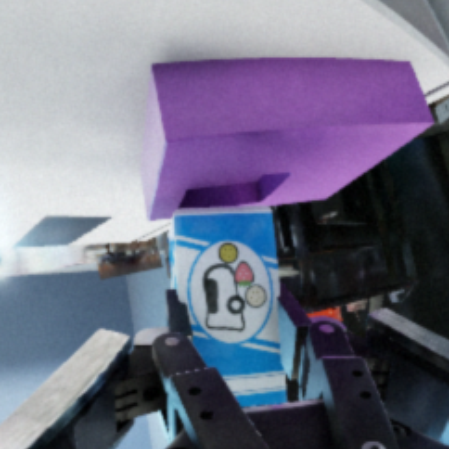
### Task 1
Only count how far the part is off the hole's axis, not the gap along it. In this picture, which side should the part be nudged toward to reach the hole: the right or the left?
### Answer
It should be nudged toward the right.
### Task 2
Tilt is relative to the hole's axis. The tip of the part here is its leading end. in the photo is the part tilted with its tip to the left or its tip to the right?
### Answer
right
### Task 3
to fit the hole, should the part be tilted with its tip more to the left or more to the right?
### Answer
left
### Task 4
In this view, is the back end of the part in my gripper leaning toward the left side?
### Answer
Yes
